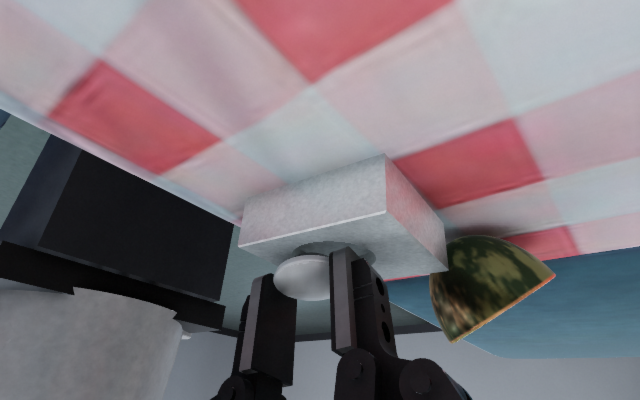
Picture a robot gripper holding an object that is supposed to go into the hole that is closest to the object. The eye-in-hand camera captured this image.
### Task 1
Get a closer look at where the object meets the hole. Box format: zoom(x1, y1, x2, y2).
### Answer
zoom(220, 190, 430, 400)
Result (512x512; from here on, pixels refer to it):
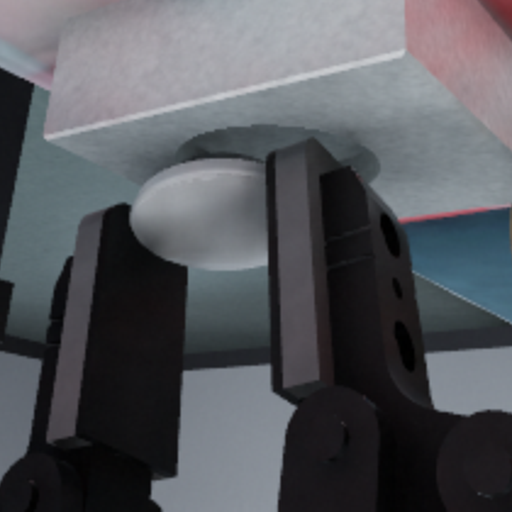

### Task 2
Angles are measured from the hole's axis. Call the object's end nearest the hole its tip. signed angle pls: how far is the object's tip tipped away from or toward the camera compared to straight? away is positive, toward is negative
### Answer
+13°

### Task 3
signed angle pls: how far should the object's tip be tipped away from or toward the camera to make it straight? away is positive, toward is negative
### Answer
-13°

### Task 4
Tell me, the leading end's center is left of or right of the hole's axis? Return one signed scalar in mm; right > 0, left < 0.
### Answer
-8.6

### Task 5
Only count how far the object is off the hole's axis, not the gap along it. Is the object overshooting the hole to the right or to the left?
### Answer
left

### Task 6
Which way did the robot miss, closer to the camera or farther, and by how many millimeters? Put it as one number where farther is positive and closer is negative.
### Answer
+3.9 mm

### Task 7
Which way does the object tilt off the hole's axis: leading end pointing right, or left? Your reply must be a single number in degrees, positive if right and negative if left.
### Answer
-3

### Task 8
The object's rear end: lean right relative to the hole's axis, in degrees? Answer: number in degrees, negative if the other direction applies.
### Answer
3
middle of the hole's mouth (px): (276, 166)
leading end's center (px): (223, 185)
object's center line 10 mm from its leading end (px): (222, 239)
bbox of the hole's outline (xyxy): [174, 125, 380, 199]
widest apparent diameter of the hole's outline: 206 px
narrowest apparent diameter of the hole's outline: 74 px
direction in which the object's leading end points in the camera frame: [0.00, -0.73, 0.68]
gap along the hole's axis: 2.5 mm
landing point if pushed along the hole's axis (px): (224, 171)
